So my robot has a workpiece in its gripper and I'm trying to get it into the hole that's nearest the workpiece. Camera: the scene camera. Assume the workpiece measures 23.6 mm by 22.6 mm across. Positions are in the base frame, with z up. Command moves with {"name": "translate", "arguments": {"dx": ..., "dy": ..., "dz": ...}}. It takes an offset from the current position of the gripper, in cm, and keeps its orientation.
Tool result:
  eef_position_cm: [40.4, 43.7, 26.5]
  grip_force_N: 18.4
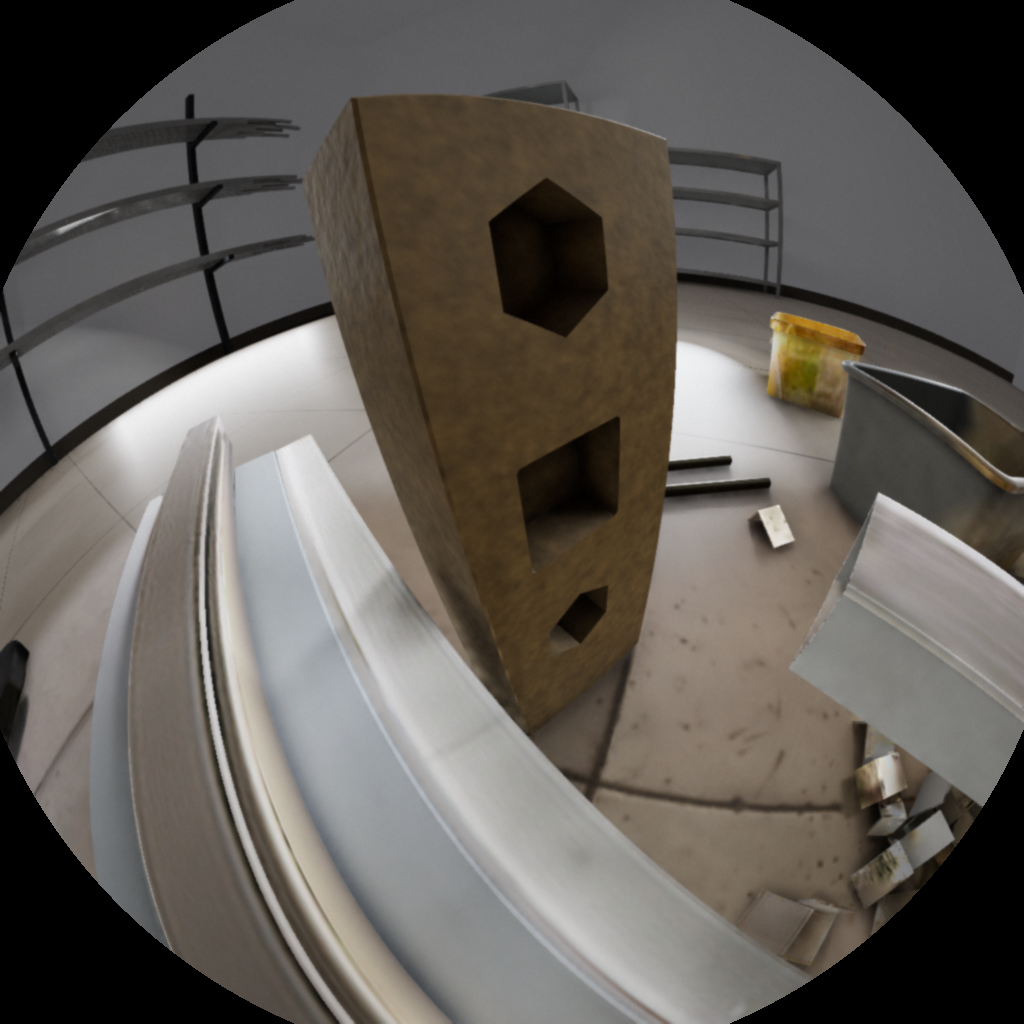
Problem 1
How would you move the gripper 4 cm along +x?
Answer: {"name": "translate", "arguments": {"dx": 4.0, "dy": 0.0, "dz": 0.0}}
